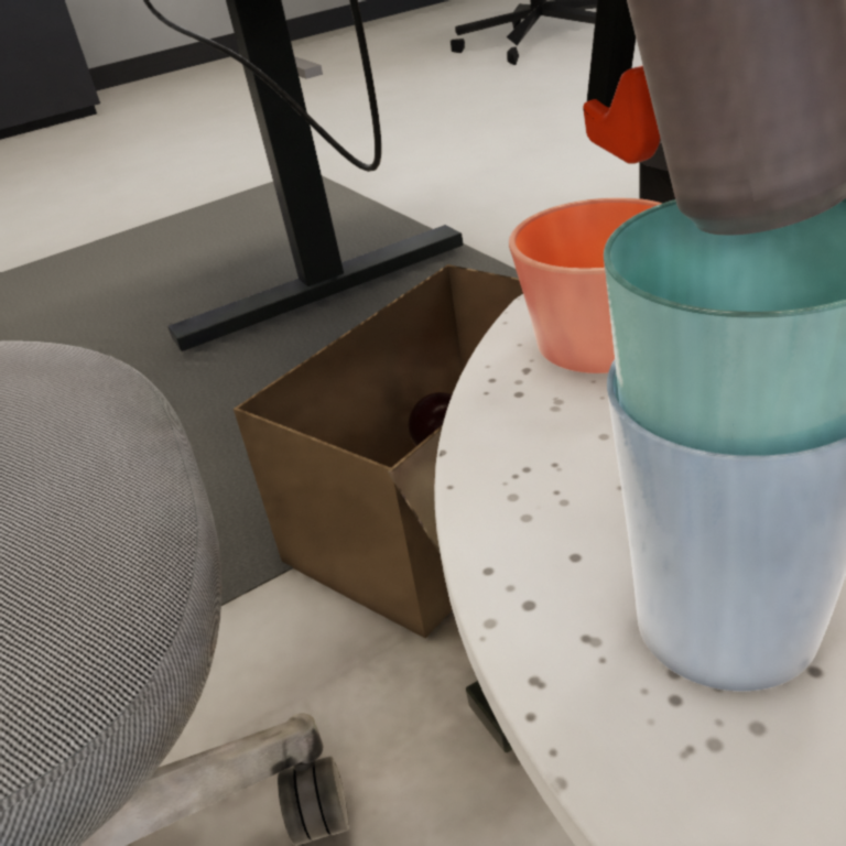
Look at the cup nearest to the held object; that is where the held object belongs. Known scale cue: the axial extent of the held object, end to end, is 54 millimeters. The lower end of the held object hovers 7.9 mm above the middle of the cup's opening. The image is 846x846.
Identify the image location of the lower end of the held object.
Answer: [772, 201]
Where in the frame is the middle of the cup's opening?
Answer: [751, 245]
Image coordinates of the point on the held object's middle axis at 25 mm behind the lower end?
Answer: [740, 40]
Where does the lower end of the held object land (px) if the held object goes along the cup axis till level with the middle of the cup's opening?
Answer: [768, 248]
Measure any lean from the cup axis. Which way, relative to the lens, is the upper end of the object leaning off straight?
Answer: Away from the lens
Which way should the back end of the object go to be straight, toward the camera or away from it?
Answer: Toward the camera, by 2°.
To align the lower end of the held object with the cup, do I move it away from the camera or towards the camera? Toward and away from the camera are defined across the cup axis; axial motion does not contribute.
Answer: away
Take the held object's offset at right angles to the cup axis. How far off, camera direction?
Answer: 1.1 mm too close to the camera.
